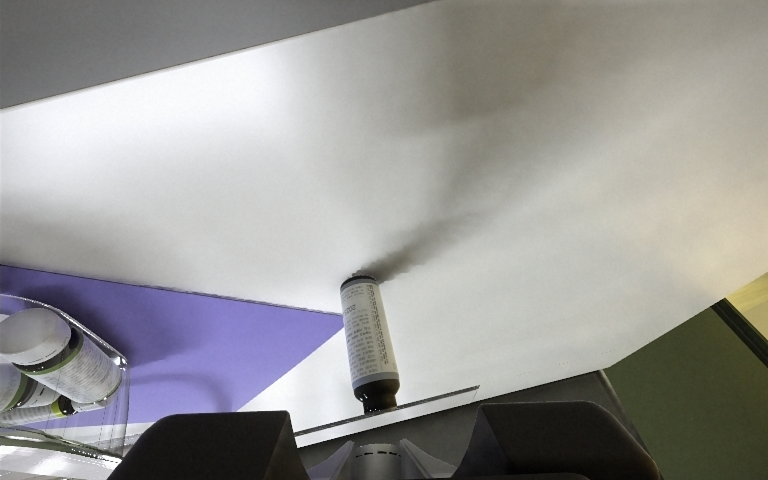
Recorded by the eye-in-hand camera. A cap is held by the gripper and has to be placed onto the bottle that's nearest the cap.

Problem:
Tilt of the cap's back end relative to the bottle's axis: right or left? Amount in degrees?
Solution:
left, 9°
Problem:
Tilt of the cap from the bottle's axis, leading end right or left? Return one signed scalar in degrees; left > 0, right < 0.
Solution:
-9
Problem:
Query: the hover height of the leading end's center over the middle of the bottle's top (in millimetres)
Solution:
15.1 mm
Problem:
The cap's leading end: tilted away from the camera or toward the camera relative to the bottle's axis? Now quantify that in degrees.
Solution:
away, 10°
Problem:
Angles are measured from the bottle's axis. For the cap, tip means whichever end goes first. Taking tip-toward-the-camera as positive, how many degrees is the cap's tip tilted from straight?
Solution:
-10 degrees
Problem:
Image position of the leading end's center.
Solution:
(377, 450)
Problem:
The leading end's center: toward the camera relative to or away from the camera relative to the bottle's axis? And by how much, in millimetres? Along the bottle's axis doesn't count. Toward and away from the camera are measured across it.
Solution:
Can't tell exactly from this view: probably between 3.0 mm toward and 8.0 mm away. A closer look or another angle would help.
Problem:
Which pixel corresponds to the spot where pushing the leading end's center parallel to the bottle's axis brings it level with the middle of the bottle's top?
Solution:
(371, 413)
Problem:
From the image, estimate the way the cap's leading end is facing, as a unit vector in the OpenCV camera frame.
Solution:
[-0.03, -0.67, 0.74]
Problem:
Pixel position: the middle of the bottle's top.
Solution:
(381, 410)
